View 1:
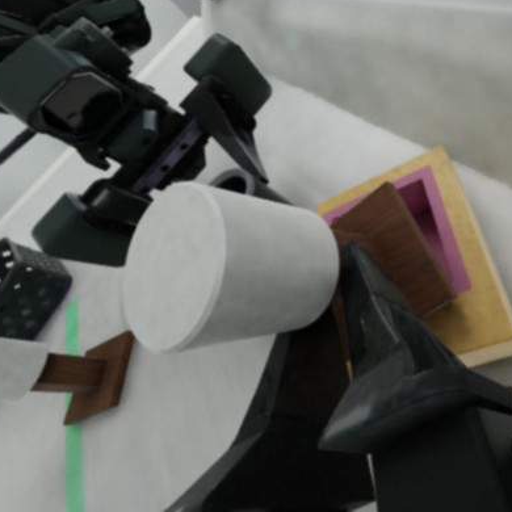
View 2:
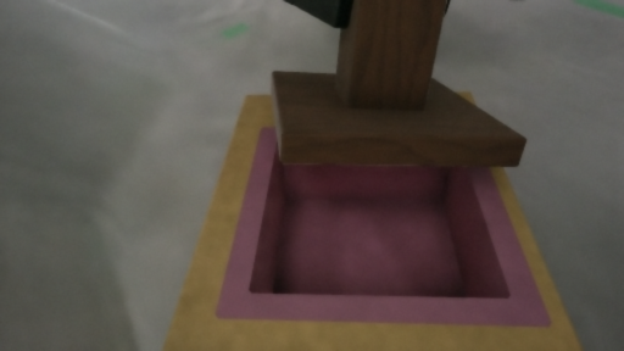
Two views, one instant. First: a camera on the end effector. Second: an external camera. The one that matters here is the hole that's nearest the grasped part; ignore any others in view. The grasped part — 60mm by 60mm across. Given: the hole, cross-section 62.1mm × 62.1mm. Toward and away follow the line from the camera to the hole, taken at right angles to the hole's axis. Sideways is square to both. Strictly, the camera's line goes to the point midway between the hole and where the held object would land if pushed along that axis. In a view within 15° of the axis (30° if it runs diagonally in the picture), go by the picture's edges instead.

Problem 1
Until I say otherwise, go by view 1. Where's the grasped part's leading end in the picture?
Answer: (373, 269)
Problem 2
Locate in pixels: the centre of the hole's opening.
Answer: (383, 245)
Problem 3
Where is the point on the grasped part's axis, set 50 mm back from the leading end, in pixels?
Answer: (301, 267)
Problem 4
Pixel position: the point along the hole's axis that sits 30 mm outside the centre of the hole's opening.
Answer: (354, 221)
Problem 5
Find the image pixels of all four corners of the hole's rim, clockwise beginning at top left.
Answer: (331, 219), (421, 178), (453, 279), (340, 319)
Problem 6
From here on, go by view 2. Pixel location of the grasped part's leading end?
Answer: (373, 123)
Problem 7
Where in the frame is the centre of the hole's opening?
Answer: (370, 201)
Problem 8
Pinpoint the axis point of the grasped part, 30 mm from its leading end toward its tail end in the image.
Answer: (388, 19)
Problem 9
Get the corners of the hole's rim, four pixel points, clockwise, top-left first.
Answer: (277, 138), (456, 137), (511, 298), (248, 293)
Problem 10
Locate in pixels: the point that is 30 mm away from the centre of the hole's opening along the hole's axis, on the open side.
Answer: (376, 116)
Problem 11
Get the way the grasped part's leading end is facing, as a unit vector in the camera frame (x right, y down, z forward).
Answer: [-0.07, 0.89, 0.45]
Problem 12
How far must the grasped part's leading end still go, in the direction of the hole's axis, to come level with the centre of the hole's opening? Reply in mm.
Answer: 14 mm
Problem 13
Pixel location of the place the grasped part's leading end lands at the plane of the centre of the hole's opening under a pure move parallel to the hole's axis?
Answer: (371, 159)
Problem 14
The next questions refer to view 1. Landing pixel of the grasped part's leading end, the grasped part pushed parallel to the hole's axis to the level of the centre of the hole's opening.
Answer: (387, 278)
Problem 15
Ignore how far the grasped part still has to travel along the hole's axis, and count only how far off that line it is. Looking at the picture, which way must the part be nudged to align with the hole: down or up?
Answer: Up
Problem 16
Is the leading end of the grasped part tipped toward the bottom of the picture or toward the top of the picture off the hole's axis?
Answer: up
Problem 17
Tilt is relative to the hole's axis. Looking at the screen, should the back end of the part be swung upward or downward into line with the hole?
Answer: upward
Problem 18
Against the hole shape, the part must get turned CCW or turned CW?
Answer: CW
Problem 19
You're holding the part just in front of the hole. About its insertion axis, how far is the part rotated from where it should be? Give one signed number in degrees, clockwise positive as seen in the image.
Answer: -10°
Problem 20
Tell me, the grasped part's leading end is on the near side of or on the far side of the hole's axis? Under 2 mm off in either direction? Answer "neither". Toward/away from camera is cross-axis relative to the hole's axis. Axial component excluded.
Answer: near side
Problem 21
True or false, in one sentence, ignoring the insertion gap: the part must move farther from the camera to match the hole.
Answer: True, it must move farther from the camera.
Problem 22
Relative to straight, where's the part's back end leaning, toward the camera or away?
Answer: It's leaning toward the camera.
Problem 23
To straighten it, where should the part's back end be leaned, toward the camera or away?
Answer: It should be leaned away from the camera.
